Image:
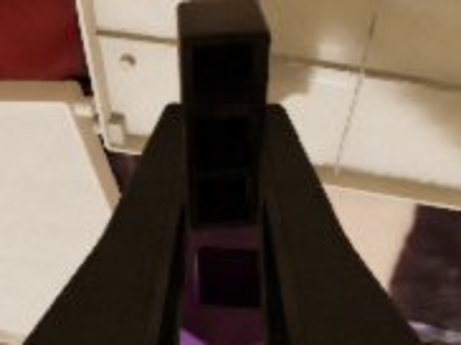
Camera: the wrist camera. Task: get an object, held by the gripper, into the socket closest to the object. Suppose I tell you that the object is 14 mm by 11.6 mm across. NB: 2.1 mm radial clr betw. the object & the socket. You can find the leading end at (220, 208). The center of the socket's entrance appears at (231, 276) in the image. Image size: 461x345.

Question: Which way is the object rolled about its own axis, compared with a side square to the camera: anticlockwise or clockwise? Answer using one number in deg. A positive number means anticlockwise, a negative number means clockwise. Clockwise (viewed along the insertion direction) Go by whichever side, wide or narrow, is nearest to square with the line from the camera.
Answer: 7
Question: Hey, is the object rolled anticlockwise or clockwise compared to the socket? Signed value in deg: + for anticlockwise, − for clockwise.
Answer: 11
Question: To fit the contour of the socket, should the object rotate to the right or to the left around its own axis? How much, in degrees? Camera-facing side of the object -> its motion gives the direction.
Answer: left, 11 degrees
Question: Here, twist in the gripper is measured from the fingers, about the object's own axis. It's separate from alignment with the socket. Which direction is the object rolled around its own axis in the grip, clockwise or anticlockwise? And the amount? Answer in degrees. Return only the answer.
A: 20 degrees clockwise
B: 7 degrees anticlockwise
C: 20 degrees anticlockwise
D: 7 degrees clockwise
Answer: B
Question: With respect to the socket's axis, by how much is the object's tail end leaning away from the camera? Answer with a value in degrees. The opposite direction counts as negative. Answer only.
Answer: 8
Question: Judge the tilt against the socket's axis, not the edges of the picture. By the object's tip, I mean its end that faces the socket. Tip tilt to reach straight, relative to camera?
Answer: 8° away from the camera.
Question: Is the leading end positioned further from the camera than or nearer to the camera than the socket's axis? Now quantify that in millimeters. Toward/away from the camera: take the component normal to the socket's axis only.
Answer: further, 2 mm
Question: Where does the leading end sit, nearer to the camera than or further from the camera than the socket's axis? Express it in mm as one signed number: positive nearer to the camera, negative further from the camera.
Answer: -2
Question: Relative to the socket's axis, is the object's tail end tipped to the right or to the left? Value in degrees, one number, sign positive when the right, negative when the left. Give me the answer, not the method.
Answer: 0
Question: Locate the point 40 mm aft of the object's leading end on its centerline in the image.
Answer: (221, 34)
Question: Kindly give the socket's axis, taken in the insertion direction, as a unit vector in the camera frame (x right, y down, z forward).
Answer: [0.00, 0.63, 0.77]
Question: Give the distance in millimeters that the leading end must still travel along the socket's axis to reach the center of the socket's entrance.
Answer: 26 mm
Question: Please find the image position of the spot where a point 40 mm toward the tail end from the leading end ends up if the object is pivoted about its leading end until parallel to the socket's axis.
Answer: (219, 55)
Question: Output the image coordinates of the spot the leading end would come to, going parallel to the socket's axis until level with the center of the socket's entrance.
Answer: (220, 270)
